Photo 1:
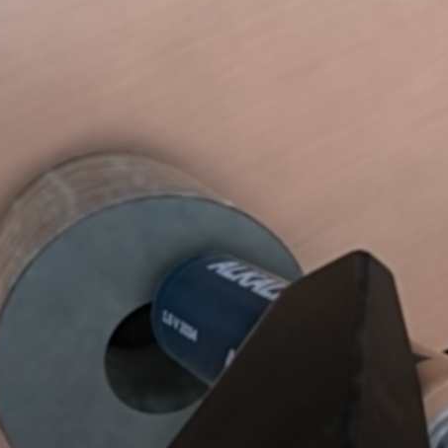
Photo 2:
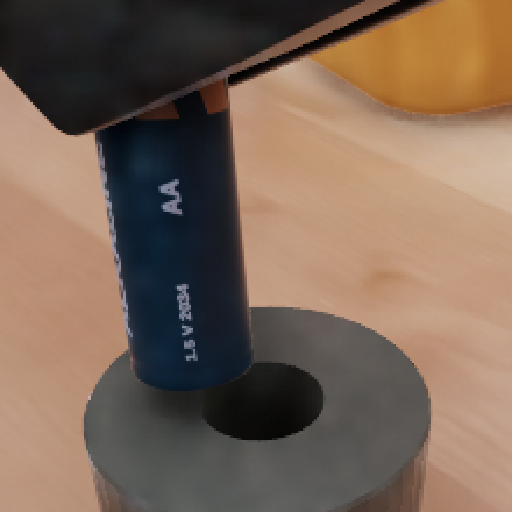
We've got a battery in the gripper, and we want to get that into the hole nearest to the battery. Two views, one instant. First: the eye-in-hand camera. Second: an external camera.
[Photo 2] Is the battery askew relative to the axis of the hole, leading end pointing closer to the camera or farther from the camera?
Closer

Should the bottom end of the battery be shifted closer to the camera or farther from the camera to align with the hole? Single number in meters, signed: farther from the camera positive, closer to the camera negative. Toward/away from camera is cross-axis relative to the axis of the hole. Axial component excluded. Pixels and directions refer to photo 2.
-0.0030

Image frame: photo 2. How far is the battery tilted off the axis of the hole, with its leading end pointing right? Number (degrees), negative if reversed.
+1.2

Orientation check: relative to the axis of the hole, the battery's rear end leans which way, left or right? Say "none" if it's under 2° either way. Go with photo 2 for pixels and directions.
none
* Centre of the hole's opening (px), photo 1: (165, 357)
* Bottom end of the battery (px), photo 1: (204, 307)
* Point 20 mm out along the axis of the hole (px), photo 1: (198, 414)
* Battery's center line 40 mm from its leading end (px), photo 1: (394, 418)
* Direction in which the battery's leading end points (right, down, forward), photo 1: [-0.57, -0.11, 0.82]
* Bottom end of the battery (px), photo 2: (194, 366)
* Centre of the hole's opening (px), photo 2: (262, 399)
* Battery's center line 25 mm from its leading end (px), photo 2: (168, 158)
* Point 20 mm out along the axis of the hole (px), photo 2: (254, 257)
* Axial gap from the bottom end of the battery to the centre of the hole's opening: 0.0035 m
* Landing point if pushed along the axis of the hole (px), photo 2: (197, 389)
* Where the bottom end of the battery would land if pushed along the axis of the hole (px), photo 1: (198, 299)

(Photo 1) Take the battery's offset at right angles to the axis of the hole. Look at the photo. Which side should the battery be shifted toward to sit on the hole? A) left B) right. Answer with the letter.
A
